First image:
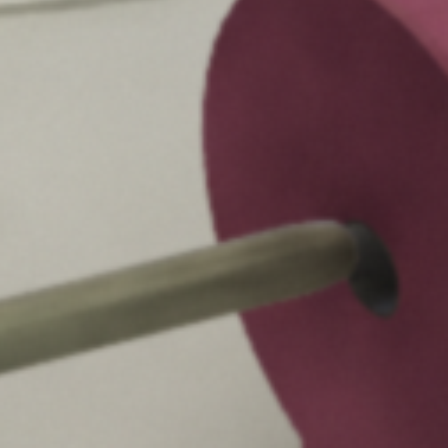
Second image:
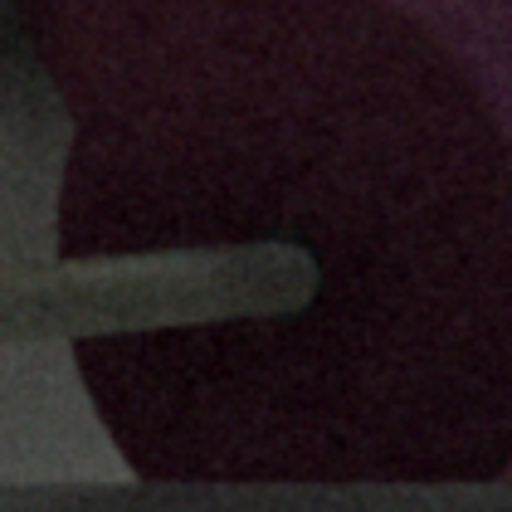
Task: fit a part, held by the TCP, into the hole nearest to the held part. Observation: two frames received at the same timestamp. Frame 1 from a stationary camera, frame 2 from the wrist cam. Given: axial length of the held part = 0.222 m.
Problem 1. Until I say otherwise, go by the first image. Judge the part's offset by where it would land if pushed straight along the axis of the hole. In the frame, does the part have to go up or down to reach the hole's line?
It has to go down in the frame.
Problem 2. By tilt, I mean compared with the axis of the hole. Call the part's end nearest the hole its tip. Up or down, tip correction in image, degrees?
Up 4°
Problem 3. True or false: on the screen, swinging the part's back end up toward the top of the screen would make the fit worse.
True
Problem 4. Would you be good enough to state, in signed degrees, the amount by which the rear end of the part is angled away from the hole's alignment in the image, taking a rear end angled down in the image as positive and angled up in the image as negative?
-4°
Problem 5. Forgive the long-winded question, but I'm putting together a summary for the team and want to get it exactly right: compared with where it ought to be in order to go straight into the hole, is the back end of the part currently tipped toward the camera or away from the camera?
Away
